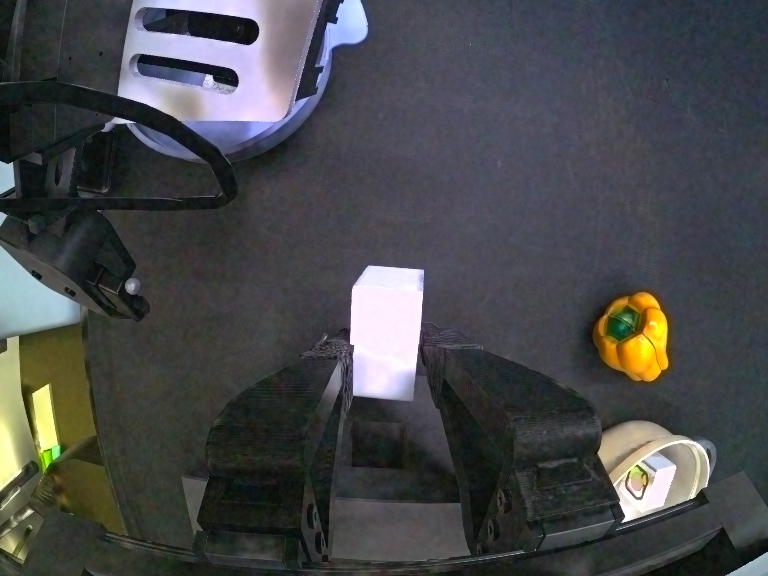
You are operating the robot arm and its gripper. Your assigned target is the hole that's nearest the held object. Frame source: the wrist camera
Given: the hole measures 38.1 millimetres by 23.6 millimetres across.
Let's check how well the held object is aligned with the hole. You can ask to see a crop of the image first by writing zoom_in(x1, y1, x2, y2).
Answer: zoom_in(260, 226, 610, 576)
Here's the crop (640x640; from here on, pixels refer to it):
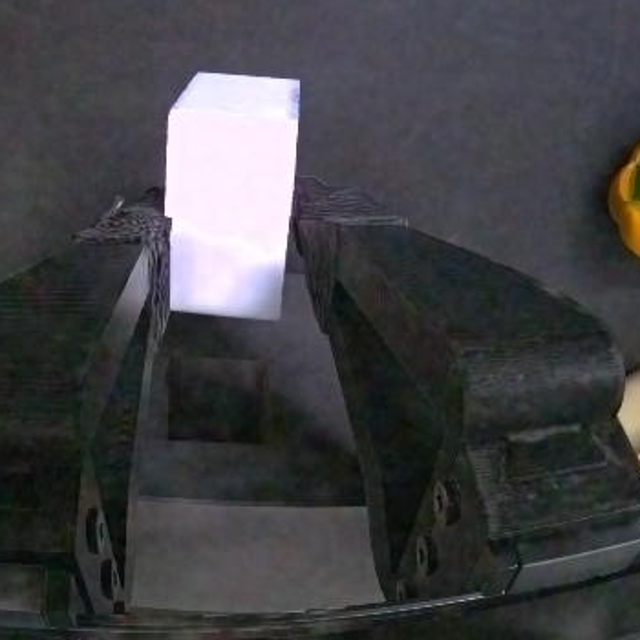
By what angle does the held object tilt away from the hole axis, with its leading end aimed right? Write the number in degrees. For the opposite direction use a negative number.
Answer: -1
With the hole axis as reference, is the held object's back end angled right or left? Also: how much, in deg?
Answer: 1 degree right
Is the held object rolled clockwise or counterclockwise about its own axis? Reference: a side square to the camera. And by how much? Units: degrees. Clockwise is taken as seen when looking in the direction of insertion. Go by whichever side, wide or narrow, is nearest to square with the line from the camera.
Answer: 4 degrees clockwise
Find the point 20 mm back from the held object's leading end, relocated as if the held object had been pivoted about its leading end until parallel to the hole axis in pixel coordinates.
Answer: [235, 181]
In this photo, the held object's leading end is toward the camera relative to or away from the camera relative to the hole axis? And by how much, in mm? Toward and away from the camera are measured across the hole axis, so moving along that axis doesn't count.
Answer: 2 mm away
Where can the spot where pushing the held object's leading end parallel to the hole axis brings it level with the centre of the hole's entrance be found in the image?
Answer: [223, 392]
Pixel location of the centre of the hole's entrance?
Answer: [216, 396]
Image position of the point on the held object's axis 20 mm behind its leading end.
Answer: [235, 185]
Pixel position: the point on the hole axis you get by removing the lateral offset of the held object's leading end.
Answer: [222, 278]
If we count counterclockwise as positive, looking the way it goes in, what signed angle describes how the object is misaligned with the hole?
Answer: -5°
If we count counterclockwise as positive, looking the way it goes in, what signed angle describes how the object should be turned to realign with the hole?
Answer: 5°
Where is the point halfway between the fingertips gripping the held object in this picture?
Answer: [233, 200]
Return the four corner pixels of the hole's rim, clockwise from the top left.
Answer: [168, 355], [266, 360], [275, 444], [153, 438]
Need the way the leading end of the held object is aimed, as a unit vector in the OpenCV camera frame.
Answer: [-0.06, 0.97, 0.25]
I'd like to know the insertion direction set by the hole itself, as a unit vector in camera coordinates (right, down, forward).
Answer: [-0.05, 0.99, 0.12]
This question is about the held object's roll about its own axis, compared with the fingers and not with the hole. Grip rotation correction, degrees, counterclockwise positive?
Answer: +8°
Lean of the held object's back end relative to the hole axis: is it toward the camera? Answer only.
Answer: Yes
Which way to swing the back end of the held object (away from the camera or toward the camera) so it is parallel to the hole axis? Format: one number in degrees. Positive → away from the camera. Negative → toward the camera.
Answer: 8
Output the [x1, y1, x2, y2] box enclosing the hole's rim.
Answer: [153, 355, 275, 444]
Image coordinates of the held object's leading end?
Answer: [230, 275]
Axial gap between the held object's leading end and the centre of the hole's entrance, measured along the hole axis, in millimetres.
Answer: 28 mm
